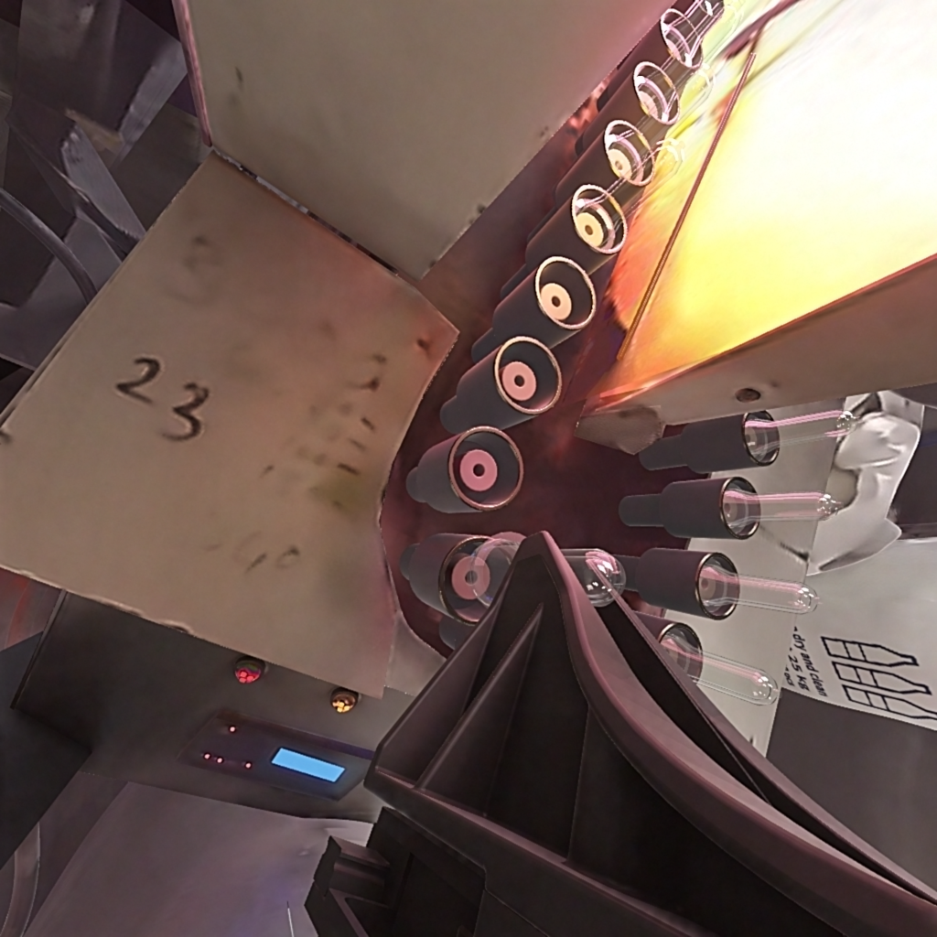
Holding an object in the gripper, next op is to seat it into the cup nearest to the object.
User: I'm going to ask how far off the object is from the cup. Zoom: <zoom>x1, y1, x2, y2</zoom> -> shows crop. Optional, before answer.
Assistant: <zoom>350, 440, 680, 770</zoom>
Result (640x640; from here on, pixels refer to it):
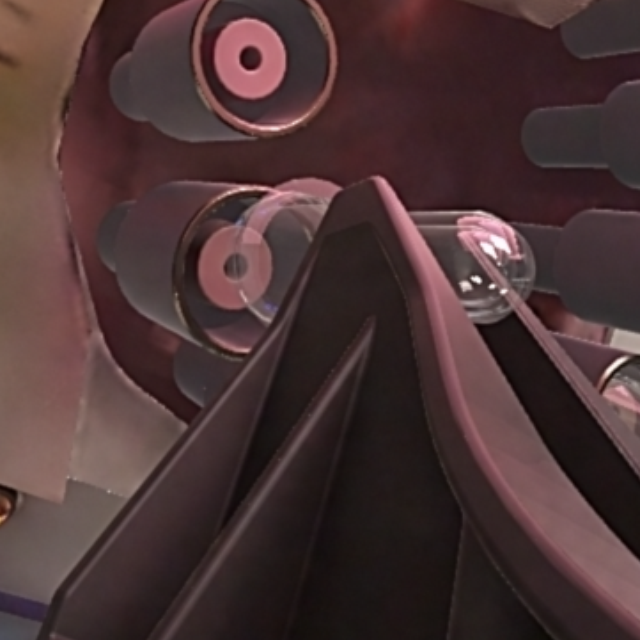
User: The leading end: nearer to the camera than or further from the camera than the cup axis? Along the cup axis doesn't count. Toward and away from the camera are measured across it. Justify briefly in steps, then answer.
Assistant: Leading end at [279, 258], cup at [252, 272]
Gap along the axis ≈ 16.6 mm
Pushed straight in, it lands at [245, 250]
Its miss has a component of 12.1 px nearer to the camera
Scale that way ≈ 3.91 px/mm
Offset = 12.1 / 3.91 = 3.1 mm
Answer: Nearer
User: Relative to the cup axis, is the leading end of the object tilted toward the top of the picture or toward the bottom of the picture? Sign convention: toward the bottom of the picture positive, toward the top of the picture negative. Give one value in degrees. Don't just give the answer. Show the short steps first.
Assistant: Leading end at [279, 258]
50 mm back along its center line: [430, 264]
If it were straight, that would be at [432, 294]
The difference has a component of 28.8 px toward the top of the picture
At about 6.59 px/mm, that's 28.8 / 6.59 = 4.4 mm
Its rear end leans asin(4.4 / 50) = 5° that way, so its leading end points toward the bottom of the picture
Answer: 5
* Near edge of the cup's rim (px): [186, 255]
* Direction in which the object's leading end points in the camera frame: [-0.42, 0.20, 0.89]
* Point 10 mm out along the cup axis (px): [273, 278]
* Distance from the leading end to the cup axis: 5.3 mm
